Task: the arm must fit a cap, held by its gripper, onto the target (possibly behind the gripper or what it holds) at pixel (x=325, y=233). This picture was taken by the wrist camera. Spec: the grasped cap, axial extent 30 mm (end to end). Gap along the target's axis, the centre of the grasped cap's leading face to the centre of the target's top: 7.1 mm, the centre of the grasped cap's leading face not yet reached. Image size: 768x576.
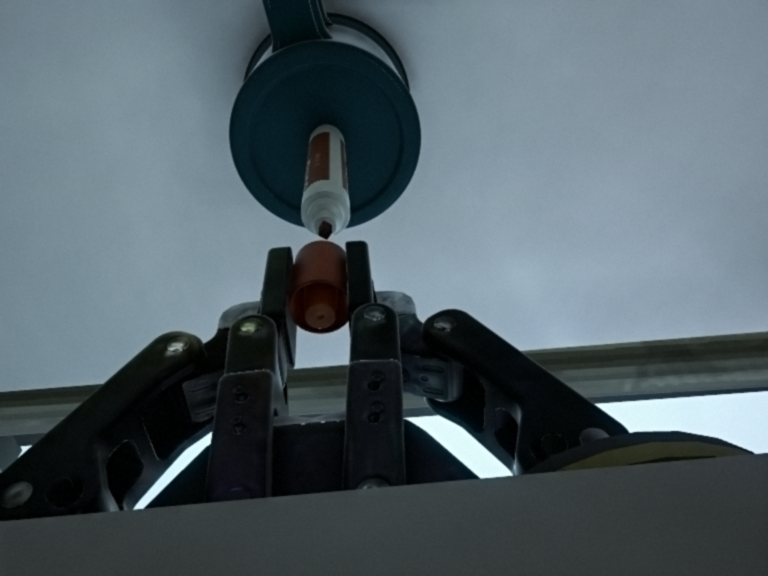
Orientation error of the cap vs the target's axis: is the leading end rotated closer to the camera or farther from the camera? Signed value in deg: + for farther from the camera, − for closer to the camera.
-3
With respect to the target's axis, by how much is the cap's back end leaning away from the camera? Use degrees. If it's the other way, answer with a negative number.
3
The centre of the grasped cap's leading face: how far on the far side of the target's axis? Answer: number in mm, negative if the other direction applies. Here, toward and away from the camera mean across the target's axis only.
7.8
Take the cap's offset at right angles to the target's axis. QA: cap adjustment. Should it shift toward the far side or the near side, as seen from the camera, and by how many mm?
Near side, 7.8 mm
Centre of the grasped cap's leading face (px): (322, 264)
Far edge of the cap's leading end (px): (321, 287)
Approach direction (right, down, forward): [-0.07, -0.49, 0.87]
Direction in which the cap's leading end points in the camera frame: [-0.06, -0.54, 0.84]
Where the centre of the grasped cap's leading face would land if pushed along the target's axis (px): (322, 254)
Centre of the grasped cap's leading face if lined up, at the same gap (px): (325, 242)
